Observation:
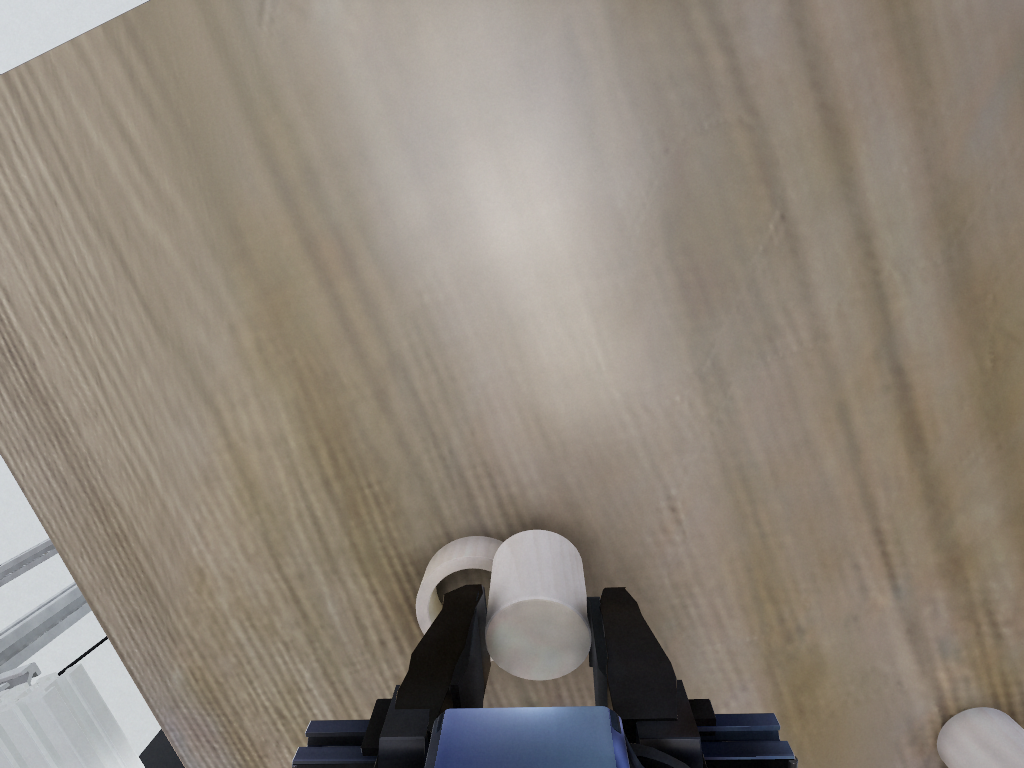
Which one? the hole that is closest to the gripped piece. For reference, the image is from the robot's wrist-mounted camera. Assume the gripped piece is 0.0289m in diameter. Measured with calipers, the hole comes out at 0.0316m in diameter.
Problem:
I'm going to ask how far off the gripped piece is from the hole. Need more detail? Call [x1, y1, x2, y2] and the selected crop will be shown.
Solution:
[340, 358, 750, 768]
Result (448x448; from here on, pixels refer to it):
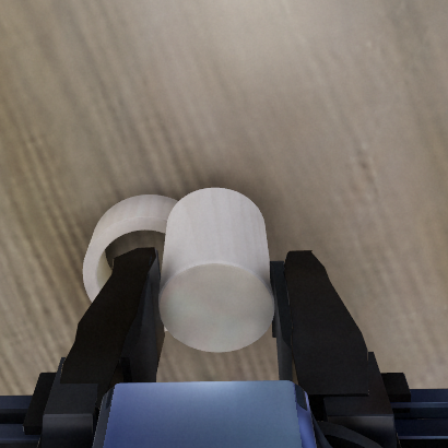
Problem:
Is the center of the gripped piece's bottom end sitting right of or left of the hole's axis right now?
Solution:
right
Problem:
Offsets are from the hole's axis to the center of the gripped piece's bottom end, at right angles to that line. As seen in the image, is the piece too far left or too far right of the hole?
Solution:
Too far right
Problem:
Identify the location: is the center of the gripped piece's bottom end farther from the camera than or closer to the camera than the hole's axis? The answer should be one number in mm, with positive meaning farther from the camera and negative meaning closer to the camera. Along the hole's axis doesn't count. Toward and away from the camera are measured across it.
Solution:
-22.2
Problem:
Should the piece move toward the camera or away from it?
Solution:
away
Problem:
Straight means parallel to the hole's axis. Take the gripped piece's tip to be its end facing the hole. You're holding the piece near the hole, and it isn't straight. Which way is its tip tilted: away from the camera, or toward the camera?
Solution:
toward
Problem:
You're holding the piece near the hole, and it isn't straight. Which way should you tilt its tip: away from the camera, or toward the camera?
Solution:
away
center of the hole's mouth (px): (147, 277)
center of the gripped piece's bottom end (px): (215, 229)
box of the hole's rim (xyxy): [96, 231, 197, 321]
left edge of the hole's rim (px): (96, 272)
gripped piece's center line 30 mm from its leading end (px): (216, 309)
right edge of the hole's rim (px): (198, 282)
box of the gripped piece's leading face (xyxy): [166, 187, 265, 268]
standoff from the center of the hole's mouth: 5.9 mm
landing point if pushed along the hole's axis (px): (215, 218)
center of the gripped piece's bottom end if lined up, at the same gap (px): (145, 289)
